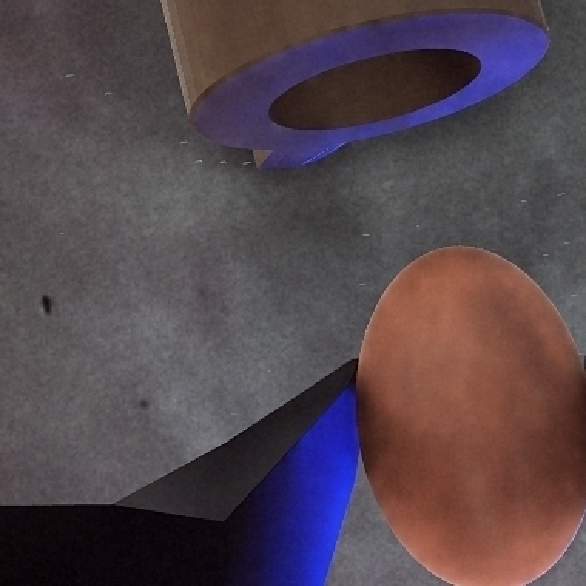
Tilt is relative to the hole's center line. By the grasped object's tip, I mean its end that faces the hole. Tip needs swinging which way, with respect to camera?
Toward the camera.
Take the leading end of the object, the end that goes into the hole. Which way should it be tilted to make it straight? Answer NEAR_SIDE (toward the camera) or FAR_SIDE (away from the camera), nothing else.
NEAR_SIDE
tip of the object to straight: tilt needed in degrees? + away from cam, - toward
-15°
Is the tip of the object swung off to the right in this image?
Yes.
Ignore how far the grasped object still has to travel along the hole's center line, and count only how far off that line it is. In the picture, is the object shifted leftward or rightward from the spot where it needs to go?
It's shifted rightward.
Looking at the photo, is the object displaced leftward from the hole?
No
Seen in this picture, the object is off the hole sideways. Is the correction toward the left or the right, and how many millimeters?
Toward the left, 5.6 mm
